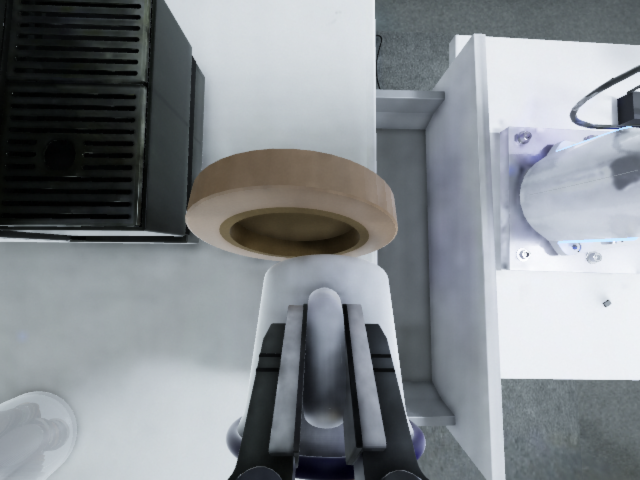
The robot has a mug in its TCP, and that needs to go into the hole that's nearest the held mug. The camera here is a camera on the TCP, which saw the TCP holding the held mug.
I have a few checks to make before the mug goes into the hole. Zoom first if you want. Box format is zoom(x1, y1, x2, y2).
zoom(130, 80, 510, 460)
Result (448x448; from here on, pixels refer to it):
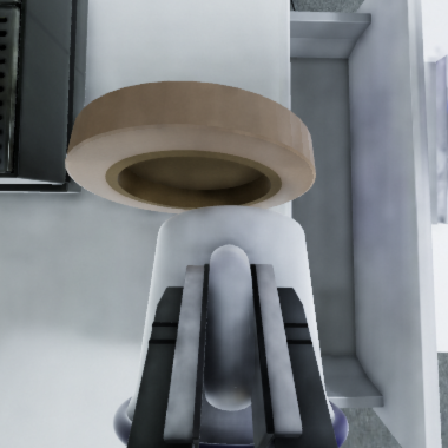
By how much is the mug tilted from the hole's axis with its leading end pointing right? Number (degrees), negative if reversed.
+1
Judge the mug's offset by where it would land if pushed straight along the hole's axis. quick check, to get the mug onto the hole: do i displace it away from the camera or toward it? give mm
toward the camera, 11 mm
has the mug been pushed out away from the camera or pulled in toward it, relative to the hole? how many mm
pushed out away from the camera, 11 mm
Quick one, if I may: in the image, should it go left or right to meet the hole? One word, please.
left
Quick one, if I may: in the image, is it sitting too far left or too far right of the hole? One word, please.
right
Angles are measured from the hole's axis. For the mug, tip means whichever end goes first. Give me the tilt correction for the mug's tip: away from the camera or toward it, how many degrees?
Toward the camera, 9°
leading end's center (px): (230,230)
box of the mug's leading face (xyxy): [163, 203, 299, 247]
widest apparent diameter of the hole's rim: 154 px
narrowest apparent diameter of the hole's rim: 51 px
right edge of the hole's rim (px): (269,190)
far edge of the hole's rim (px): (199,208)
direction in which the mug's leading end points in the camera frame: [0.02, -0.88, 0.47]
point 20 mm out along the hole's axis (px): (194,224)
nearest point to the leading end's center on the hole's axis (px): (194,226)
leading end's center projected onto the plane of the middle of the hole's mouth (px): (230,195)
